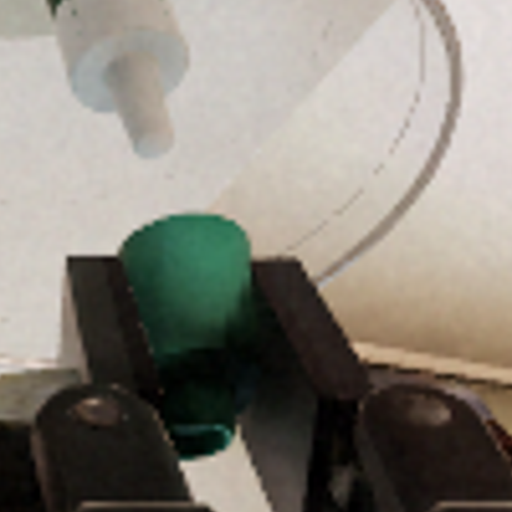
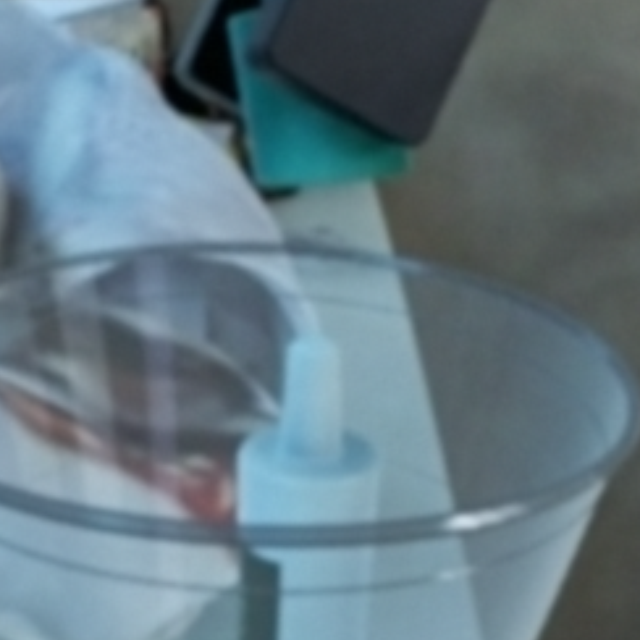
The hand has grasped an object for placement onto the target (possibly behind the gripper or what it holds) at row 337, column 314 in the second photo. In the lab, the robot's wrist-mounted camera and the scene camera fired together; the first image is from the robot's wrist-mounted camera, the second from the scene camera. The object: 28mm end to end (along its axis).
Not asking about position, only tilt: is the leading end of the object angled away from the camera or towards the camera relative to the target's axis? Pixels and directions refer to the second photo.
towards
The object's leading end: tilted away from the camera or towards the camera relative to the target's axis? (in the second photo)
towards
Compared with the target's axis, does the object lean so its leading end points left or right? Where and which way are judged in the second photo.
right
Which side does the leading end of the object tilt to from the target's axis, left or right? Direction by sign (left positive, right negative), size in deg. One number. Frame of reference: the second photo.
-9
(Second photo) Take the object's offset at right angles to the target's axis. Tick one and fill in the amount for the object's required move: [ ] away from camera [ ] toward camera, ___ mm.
Toward camera, 3.4 mm
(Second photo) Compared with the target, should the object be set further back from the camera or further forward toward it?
Further forward
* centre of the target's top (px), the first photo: (157, 152)
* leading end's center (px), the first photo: (181, 249)
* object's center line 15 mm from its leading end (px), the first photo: (187, 350)
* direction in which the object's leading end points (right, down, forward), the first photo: [0.02, -0.85, 0.53]
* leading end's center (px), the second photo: (334, 180)
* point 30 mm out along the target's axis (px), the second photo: (324, 94)
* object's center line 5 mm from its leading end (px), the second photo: (329, 139)
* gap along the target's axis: 19.1 mm
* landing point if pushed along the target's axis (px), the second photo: (327, 328)
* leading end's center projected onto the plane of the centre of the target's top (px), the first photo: (144, 140)
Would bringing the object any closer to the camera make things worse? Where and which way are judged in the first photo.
Yes
